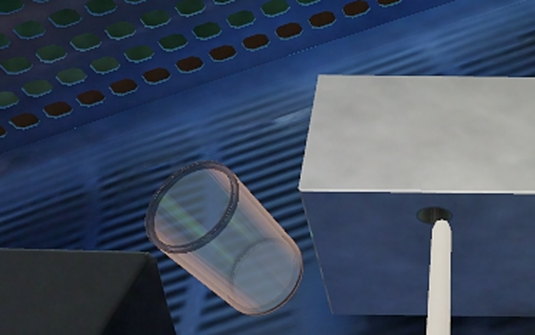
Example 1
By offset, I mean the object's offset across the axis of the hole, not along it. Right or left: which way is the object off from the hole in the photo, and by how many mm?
Right, 1.9 mm

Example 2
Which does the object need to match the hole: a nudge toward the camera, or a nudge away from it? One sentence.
It needs a nudge away from the camera.

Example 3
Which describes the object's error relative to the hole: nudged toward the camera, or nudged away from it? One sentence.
It's nudged toward the camera.

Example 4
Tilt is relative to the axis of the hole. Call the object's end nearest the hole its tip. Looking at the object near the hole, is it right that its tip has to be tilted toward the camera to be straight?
Yes

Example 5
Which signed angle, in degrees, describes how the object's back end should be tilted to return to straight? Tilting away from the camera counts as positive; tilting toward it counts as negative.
+6°
